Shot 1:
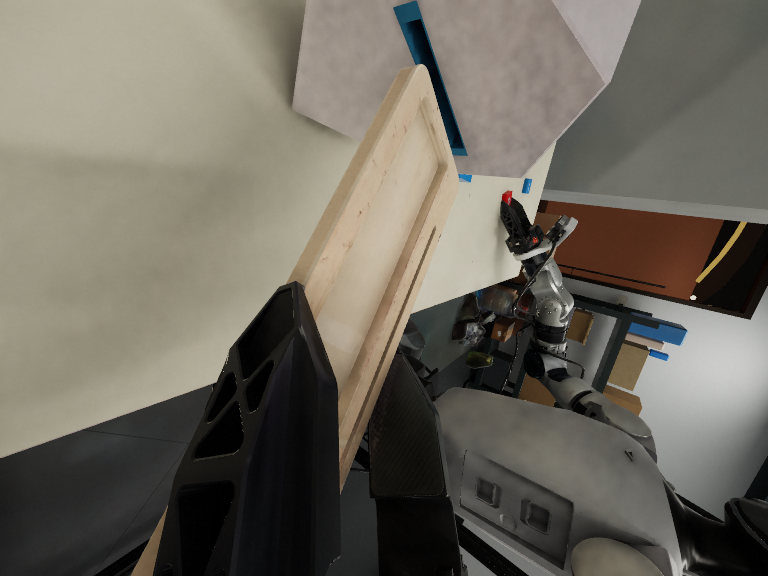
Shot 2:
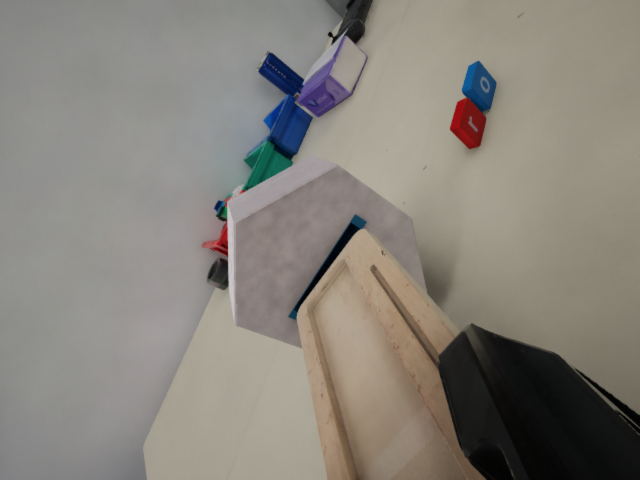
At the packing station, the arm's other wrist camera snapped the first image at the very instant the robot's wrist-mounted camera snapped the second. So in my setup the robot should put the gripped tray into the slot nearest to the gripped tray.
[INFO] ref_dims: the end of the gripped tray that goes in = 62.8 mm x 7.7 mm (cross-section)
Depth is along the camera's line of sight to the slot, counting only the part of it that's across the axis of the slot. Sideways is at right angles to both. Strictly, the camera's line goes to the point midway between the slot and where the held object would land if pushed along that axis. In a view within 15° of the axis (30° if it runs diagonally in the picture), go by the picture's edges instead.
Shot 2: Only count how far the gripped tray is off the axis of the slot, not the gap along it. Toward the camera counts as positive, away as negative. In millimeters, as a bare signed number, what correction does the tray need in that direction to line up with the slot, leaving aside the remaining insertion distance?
-6.2
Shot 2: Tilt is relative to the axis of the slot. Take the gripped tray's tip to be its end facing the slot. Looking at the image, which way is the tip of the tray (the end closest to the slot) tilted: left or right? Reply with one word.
right
